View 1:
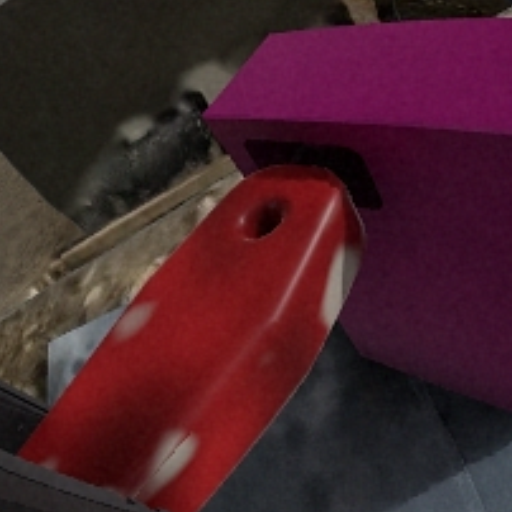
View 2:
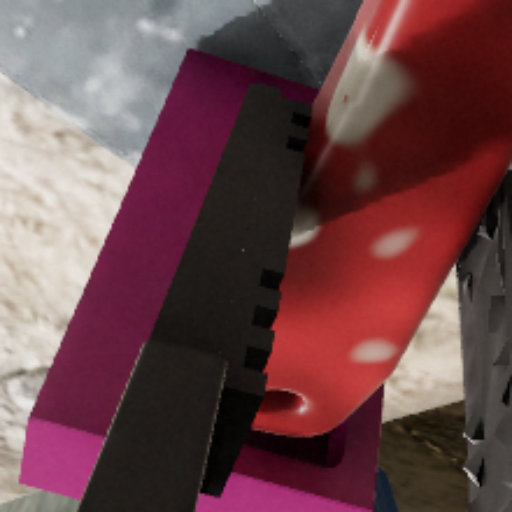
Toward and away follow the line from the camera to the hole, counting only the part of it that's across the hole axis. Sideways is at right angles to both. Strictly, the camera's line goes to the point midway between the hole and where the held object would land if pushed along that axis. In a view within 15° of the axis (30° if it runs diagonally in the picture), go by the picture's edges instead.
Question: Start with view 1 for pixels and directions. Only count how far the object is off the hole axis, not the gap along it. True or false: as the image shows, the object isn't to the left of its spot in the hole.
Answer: True

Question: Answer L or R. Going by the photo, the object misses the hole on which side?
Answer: R

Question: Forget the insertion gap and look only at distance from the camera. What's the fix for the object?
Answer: Move it away from the camera.

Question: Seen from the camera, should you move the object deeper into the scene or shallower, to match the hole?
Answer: Deeper

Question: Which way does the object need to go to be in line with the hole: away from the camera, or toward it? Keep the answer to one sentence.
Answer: It needs to go away from the camera.

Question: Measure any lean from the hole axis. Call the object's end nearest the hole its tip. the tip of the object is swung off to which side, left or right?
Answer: right

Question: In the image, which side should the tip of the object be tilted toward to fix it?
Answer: Left

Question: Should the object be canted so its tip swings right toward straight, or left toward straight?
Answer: Left

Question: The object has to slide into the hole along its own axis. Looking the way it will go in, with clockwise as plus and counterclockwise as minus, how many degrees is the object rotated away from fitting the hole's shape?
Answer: -3°

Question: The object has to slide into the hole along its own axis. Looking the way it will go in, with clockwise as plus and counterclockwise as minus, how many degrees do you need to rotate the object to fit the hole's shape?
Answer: +3°

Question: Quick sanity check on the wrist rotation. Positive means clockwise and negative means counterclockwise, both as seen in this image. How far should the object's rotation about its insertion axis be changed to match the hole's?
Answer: 3°

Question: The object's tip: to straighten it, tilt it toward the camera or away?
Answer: Toward, by 3°.

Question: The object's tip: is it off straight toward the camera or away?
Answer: Away, by 3°.
